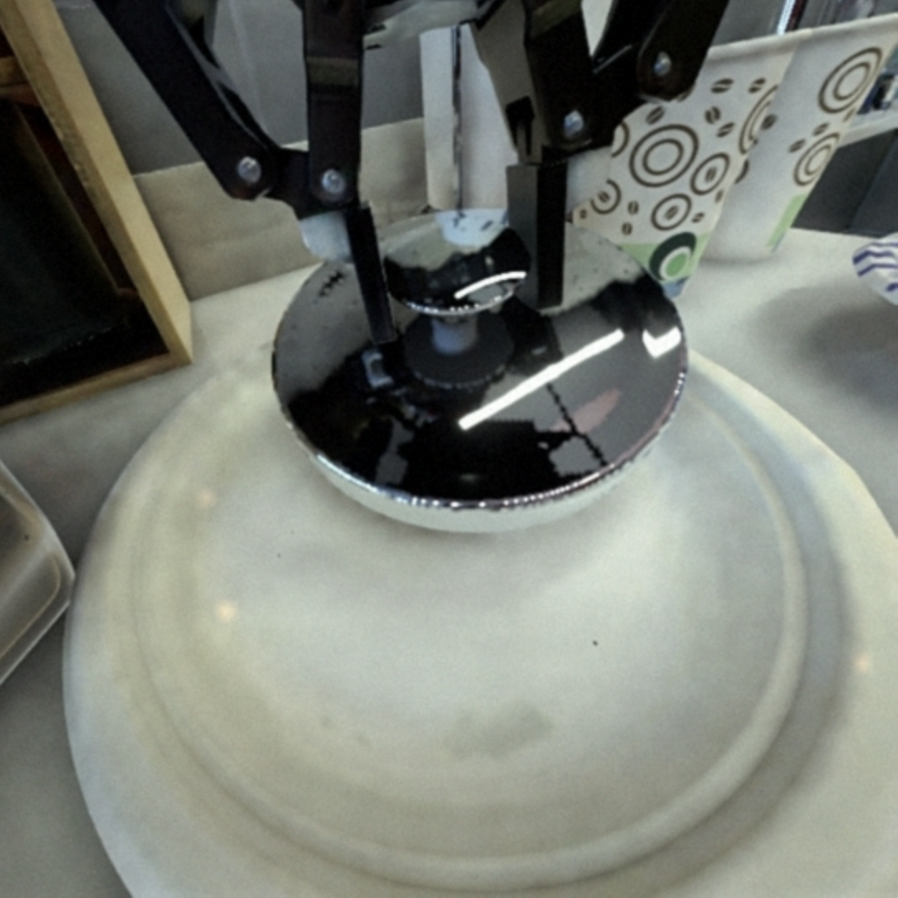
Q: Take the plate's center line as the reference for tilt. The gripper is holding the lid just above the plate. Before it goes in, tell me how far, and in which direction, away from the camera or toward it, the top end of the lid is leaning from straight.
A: 17.9 degrees, toward the camera
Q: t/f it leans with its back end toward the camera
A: true
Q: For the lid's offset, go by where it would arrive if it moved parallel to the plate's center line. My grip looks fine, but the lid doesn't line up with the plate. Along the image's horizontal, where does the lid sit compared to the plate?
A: To the right of it.
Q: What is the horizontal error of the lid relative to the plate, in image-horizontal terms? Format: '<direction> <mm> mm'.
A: right 15.4 mm
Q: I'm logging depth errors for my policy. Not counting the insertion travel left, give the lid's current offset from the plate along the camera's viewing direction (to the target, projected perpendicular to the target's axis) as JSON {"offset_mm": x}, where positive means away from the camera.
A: {"offset_mm": 20.8}
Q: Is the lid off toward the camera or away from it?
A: away
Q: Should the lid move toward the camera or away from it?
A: toward
